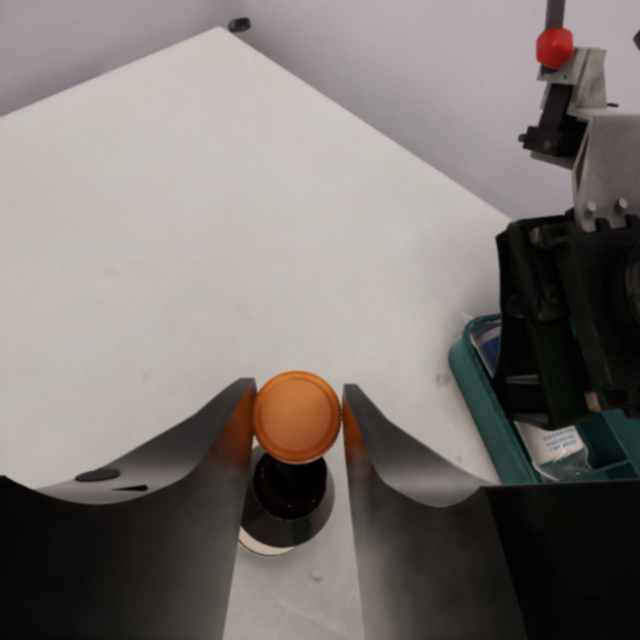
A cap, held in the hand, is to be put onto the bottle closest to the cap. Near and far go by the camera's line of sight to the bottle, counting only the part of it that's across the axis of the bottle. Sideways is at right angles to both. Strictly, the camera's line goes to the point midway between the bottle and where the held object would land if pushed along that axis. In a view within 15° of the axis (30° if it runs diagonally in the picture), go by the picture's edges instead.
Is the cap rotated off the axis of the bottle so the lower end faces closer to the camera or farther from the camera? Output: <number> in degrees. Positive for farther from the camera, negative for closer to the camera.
17
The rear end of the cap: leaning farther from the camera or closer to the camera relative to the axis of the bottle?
Closer
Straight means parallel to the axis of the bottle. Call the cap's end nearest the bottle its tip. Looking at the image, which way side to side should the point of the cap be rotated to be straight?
Left
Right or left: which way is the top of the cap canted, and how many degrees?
Left, 3 degrees
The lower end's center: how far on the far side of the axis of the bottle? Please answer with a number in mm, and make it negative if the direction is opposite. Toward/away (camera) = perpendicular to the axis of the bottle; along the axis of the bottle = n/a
10.0
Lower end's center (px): (298, 419)
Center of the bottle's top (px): (295, 471)
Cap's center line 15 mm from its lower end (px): (296, 415)
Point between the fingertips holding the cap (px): (296, 374)
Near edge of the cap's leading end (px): (277, 458)
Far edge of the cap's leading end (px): (318, 382)
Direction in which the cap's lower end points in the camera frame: [-0.01, 0.30, 0.96]
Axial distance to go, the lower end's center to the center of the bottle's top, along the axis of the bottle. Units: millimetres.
Unclear when looking along the axis: about 14 to 33 mm. A side view would help.
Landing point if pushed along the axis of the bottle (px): (289, 437)
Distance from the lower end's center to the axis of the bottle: 12.8 mm
